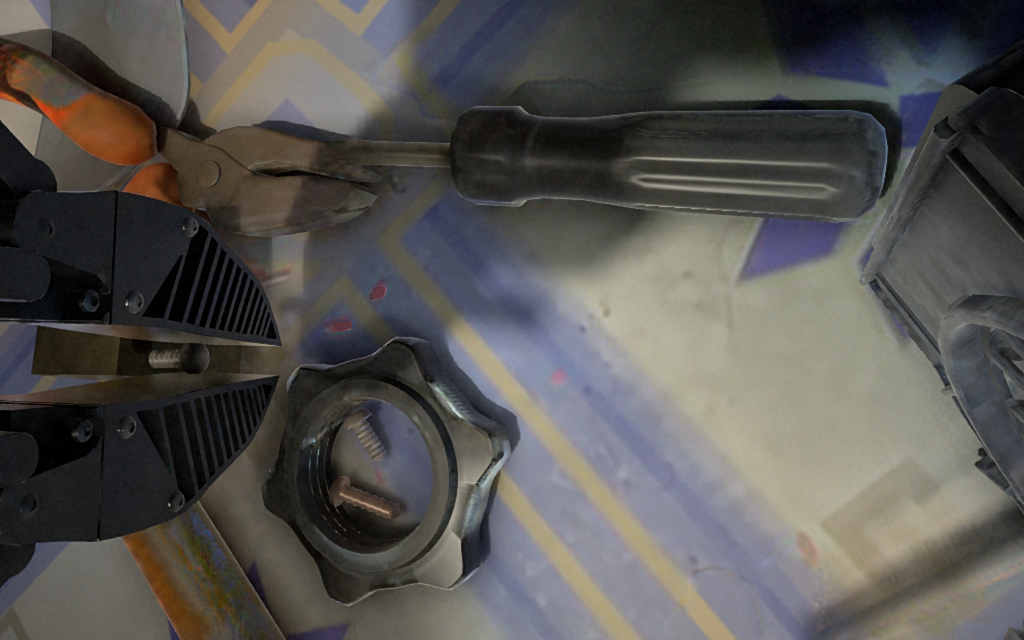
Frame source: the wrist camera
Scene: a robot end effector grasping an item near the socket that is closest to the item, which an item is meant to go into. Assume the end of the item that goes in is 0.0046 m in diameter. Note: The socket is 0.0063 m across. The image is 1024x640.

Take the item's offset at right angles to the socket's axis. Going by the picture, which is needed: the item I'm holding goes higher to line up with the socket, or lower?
higher
